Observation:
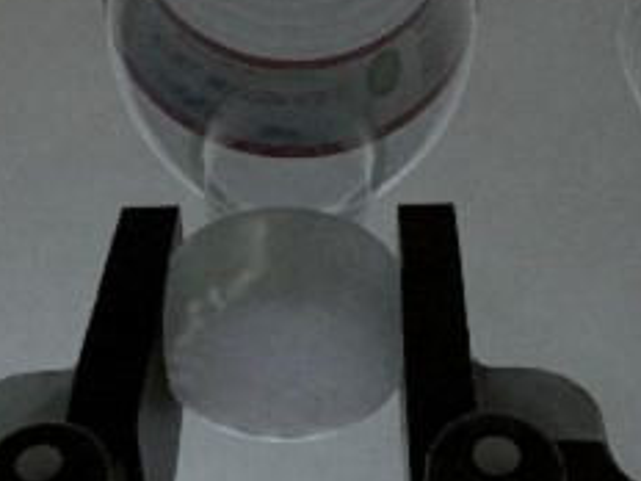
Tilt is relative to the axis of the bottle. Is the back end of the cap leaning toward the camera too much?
No

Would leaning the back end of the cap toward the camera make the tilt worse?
No

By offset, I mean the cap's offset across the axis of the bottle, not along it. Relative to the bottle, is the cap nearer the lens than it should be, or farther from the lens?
Nearer
